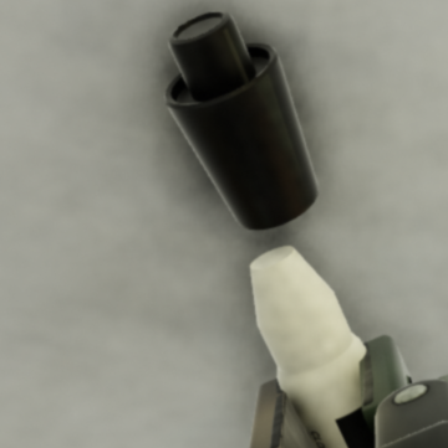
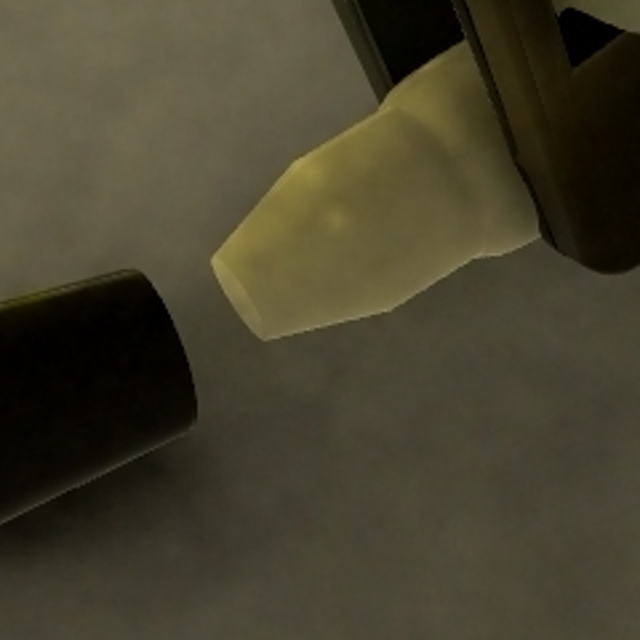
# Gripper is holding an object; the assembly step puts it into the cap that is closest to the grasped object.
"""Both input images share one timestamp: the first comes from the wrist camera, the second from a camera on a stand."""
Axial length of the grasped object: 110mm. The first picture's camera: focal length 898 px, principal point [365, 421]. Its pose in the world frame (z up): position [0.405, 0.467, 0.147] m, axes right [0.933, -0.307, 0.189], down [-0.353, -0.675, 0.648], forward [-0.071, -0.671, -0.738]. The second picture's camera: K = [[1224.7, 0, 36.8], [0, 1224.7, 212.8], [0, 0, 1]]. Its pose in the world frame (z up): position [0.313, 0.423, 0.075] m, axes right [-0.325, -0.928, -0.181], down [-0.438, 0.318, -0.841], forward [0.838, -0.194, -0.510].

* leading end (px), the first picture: [271, 257]
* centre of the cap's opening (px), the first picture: [276, 201]
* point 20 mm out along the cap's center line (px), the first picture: [317, 293]
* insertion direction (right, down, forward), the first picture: [-0.31, -0.67, -0.67]
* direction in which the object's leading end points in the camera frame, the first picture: [-0.36, -0.80, -0.48]
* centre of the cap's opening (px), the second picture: [155, 349]
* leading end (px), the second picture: [238, 298]
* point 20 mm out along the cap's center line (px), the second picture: [360, 274]
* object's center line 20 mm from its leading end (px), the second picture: [440, 174]
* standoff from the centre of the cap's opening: 6.4 mm
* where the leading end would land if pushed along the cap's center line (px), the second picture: [168, 324]
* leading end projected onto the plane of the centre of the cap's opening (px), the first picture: [257, 226]
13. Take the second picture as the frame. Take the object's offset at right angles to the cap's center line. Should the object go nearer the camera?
No
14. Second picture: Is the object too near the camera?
Yes
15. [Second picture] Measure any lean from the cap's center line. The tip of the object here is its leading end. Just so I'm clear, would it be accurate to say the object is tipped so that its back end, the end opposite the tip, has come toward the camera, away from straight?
Yes
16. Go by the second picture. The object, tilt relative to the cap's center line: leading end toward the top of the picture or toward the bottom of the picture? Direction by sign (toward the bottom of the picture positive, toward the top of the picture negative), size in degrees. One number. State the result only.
11
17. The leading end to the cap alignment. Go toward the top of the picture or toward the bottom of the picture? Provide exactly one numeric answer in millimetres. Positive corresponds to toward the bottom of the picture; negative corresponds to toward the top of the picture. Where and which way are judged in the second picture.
1.6
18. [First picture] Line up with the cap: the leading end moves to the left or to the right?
right
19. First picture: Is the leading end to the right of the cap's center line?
no
